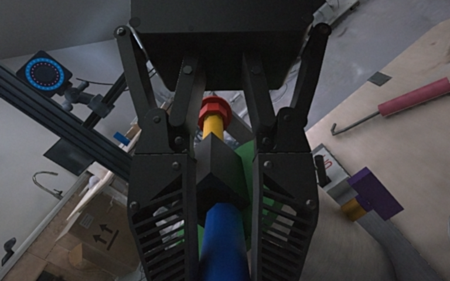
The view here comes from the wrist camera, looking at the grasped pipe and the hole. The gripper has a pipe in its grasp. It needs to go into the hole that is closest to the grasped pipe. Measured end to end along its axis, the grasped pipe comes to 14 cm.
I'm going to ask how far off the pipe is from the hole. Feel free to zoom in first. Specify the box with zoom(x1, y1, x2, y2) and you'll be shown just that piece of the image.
zoom(130, 141, 270, 281)
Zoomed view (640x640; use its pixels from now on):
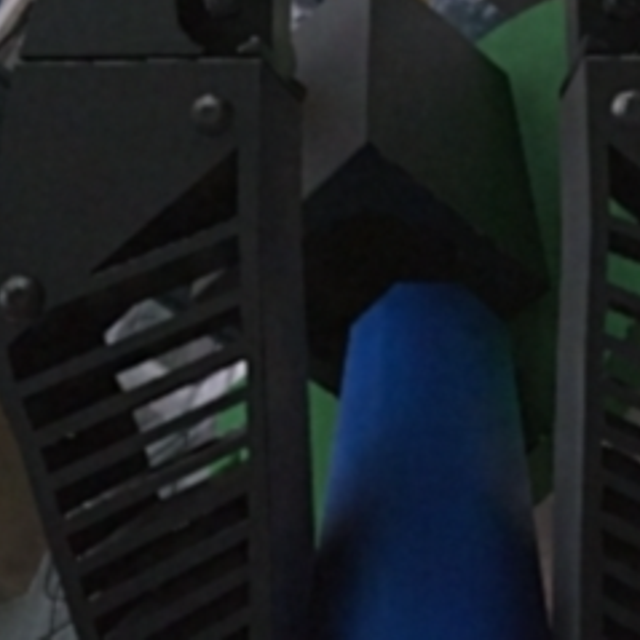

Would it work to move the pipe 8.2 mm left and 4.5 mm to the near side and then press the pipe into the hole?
No. Swing the pipe's back end 16 degrees to the far side, pivoting on its leading end. Then make that move, and push it straight in.

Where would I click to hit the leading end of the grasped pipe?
[429, 351]

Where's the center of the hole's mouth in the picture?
[372, 294]

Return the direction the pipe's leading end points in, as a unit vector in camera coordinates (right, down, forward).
[0.00, -0.16, 0.99]

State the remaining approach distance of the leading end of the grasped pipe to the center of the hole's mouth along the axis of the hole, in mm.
7.1 mm

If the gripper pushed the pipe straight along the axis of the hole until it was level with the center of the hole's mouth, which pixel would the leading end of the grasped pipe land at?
[427, 317]

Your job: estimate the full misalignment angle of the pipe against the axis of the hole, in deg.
16 degrees
